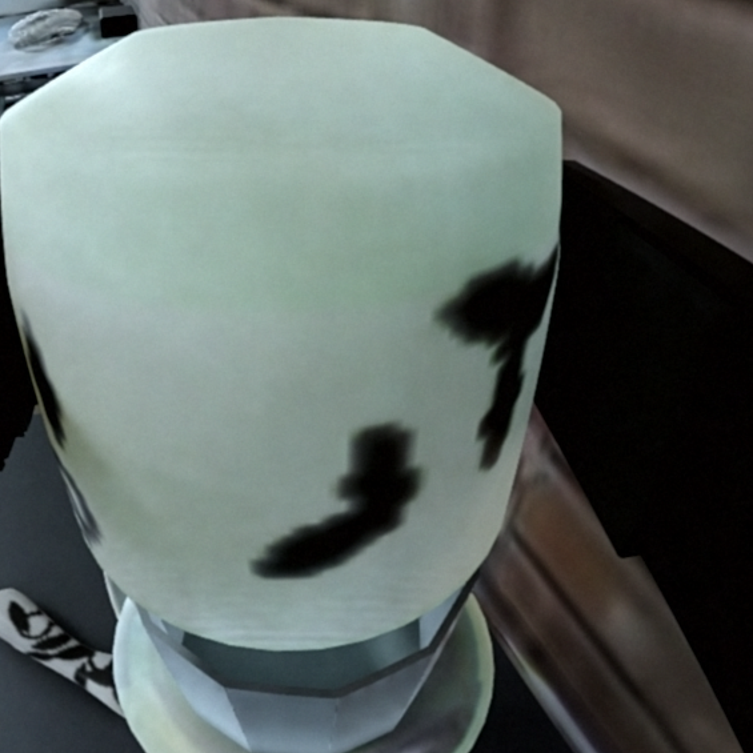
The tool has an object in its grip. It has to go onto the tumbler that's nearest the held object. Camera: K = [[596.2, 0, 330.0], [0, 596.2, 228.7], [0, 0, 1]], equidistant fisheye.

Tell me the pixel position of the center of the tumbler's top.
(299, 529)
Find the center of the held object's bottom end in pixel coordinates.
(289, 457)
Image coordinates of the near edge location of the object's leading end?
(292, 651)
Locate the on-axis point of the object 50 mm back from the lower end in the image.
(279, 123)
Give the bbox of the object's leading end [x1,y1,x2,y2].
[74, 339, 507, 650]
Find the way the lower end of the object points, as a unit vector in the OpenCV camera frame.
[-0.01, 0.92, 0.39]
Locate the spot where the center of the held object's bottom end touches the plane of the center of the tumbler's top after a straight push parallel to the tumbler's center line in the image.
(291, 503)
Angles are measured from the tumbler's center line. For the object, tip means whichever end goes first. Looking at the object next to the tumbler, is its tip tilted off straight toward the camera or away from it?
Its tip is tilted off toward the camera.
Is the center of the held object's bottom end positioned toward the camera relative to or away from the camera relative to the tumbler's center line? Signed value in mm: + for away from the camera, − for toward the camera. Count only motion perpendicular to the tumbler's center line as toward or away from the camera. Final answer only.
5
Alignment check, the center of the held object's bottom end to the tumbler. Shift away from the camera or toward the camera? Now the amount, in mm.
Toward, 5 mm
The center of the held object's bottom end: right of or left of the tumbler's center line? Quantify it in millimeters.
Left, 1 mm
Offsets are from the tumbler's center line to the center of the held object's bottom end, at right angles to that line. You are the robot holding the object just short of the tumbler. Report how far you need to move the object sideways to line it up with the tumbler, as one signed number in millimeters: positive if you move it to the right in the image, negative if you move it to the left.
+1 mm
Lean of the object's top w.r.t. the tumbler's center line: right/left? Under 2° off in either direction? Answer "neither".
neither
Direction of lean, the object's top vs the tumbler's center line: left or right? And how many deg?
Left, 1°
